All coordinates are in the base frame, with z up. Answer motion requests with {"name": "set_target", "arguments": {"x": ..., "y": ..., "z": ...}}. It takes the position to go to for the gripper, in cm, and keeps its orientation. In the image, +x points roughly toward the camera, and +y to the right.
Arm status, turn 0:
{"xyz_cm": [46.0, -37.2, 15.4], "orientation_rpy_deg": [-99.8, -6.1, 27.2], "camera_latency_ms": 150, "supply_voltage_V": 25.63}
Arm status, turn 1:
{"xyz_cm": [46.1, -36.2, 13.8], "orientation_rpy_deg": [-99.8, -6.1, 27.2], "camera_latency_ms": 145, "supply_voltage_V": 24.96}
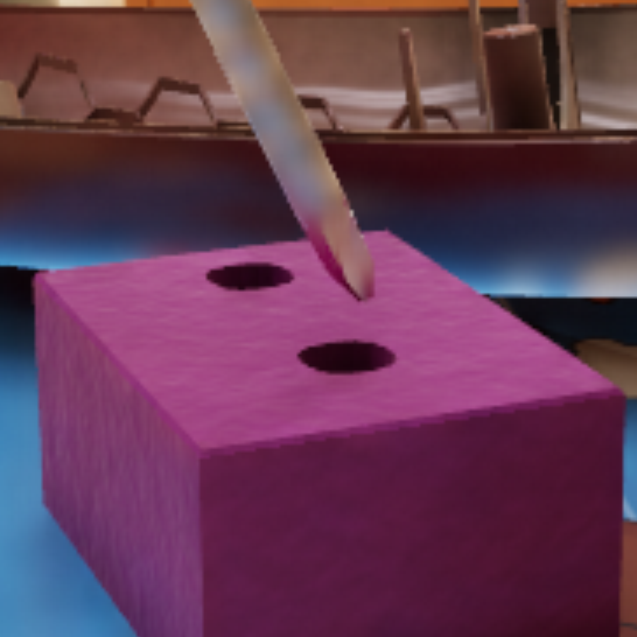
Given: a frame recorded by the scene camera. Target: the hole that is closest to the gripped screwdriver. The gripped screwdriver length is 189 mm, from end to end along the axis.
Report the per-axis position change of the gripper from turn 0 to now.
[0.1, 1.0, -1.6]

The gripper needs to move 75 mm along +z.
{"name": "set_target", "arguments": {"x": 46.1, "y": -36.2, "z": 21.3}}

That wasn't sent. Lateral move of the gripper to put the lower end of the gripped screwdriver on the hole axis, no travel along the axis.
{"name": "set_target", "arguments": {"x": 46.1, "y": -36.4, "z": 13.8}}
